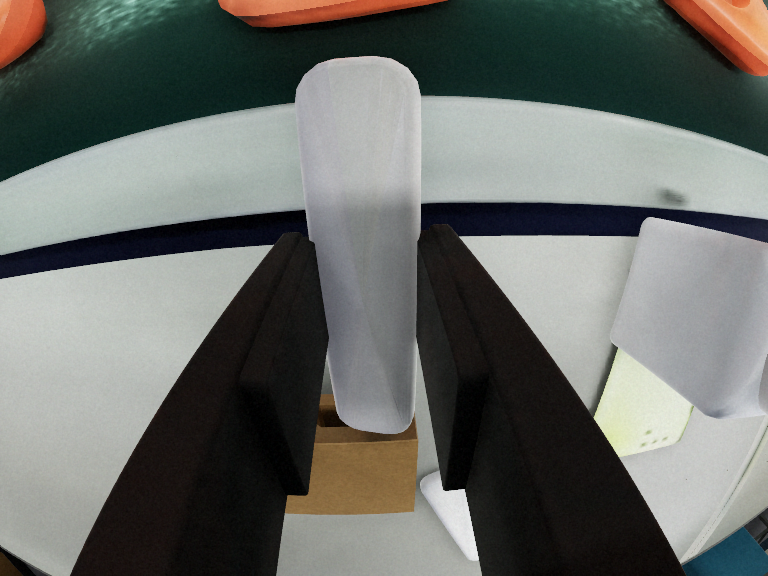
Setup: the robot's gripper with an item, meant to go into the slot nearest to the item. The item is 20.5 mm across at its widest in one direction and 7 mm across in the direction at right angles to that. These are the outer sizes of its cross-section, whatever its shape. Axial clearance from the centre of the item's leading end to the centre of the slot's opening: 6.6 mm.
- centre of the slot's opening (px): (351, 415)
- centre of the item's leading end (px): (376, 425)
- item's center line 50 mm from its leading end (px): (364, 264)
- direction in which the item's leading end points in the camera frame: [0.03, 0.85, 0.53]
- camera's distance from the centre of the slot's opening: 11.5 cm
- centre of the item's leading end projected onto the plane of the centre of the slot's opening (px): (377, 439)
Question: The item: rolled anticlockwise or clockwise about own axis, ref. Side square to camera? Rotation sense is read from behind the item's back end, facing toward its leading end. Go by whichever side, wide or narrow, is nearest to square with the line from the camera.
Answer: clockwise
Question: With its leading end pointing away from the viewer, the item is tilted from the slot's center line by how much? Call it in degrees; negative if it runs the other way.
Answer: 1
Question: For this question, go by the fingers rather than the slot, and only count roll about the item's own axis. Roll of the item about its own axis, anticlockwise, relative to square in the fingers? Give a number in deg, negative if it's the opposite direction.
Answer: -13
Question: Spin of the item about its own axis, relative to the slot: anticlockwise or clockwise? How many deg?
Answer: clockwise, 13 degrees
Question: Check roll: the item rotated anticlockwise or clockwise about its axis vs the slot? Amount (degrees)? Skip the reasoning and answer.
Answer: clockwise, 13 degrees
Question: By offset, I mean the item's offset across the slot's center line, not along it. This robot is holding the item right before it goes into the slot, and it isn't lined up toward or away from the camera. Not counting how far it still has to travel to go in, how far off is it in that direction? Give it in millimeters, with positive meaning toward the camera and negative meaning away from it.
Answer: +10 mm
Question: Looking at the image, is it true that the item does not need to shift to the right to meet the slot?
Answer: Yes
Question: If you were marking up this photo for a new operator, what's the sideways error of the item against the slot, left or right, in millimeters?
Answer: Right, 7 mm
